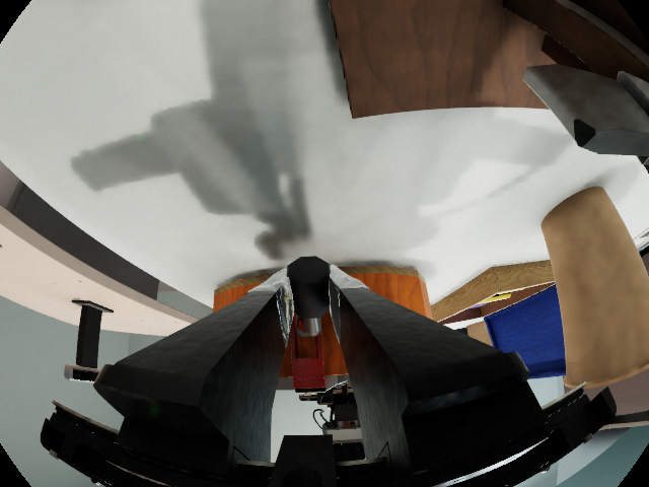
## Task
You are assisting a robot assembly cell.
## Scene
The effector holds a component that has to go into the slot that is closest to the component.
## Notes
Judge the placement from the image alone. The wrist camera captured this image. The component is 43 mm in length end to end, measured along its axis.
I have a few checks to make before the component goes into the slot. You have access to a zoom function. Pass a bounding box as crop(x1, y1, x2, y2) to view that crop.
crop(250, 270, 360, 380)
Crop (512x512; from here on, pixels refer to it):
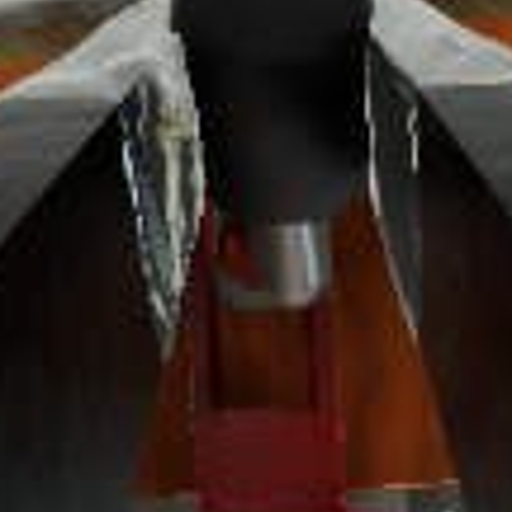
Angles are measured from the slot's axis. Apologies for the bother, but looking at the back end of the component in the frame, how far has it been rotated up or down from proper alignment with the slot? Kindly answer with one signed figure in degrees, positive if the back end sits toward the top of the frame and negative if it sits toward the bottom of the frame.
+27.5°
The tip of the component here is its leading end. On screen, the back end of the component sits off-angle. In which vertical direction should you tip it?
Down
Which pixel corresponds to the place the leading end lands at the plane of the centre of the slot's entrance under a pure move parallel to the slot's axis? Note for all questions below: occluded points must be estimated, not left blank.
[301, 293]
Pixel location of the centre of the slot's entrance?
[259, 301]
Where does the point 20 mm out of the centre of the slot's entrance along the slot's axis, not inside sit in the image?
[219, 277]
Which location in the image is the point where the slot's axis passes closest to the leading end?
[252, 297]
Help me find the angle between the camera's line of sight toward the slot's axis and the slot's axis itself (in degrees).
12.6
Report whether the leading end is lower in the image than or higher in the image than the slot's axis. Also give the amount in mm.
0.9 mm higher
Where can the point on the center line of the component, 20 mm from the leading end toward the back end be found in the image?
[285, 170]
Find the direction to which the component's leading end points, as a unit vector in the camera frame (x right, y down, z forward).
[0.02, 0.81, 0.59]
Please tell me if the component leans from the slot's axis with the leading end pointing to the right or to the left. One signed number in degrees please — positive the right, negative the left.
-5.0
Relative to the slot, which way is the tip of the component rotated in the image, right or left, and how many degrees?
Left, 5.0 degrees
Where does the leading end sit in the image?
[295, 288]
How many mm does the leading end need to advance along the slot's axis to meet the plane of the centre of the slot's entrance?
Hard to tell from nearly end-on: about 1 to 16 mm. A look from the side would settle it.
